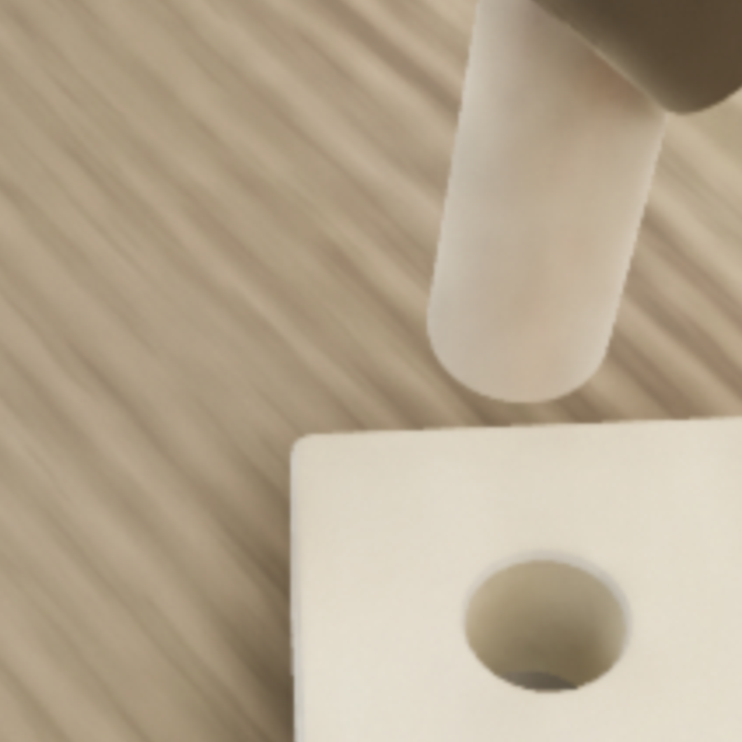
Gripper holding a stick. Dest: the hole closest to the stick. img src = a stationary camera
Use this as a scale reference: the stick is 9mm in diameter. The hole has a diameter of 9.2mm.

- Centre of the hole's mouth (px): [546, 616]
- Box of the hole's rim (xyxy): [464, 549, 630, 686]
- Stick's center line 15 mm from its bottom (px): [561, 124]
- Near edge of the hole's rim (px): [538, 686]
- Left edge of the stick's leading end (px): [426, 318]
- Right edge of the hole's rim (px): [630, 627]
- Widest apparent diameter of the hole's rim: 166 px
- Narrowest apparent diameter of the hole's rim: 136 px
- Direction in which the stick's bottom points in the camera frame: [-0.05, 0.48, 0.88]
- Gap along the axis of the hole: 24 mm
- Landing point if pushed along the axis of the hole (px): [485, 606]
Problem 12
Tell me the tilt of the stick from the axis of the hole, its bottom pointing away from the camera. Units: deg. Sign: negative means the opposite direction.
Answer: 2
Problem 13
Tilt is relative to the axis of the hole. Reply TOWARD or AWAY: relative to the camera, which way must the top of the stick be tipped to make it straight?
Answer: AWAY
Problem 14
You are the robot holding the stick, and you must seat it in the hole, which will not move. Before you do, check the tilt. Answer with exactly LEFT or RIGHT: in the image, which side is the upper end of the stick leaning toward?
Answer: RIGHT
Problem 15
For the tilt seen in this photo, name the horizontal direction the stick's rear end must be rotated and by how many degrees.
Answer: Left, 4°
